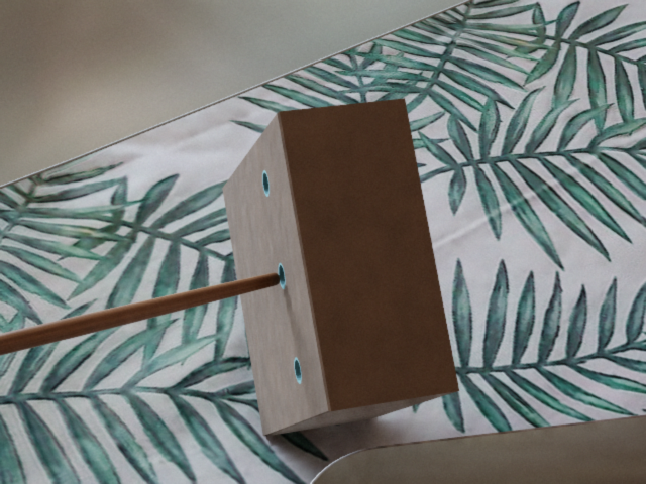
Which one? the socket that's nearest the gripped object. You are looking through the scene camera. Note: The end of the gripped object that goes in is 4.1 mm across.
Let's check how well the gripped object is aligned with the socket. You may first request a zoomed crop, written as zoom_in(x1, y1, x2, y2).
zoom_in(180, 230, 290, 340)
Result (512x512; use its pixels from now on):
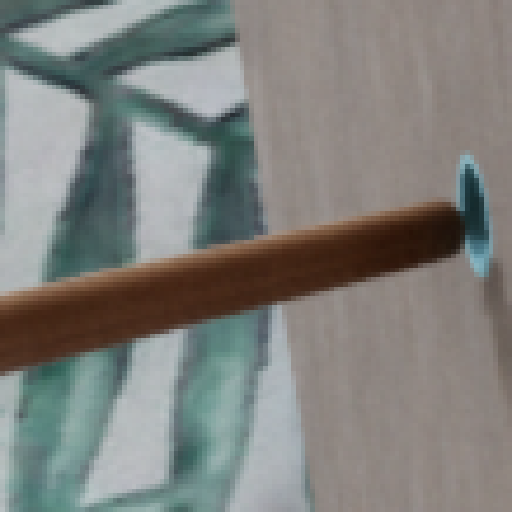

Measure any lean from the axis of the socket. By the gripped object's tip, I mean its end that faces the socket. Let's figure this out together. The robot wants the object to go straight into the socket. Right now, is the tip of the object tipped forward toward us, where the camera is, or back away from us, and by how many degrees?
Back away from us, 11 degrees.

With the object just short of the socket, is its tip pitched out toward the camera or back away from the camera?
Back away from the camera
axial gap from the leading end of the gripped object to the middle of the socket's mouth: 0.0011 m
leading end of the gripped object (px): (458, 225)
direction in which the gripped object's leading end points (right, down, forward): [0.88, -0.20, 0.43]
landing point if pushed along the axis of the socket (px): (476, 222)
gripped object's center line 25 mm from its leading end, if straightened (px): (49, 280)
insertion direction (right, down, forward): [0.96, -0.12, 0.26]

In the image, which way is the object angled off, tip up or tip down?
Tip up
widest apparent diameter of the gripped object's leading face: 61 px
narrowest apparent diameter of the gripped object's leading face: 25 px
